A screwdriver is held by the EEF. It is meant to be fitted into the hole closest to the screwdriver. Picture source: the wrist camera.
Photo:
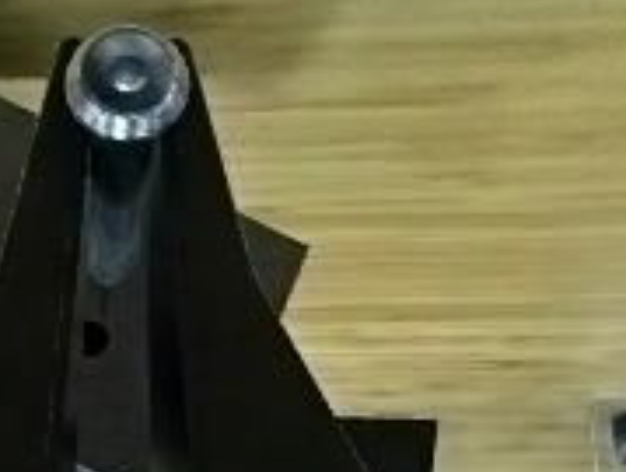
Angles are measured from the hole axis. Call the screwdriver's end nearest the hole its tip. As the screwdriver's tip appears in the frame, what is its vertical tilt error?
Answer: Tip tilted up
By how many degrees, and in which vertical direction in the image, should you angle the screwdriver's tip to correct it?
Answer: 6° down
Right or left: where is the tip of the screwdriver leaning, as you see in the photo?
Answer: right
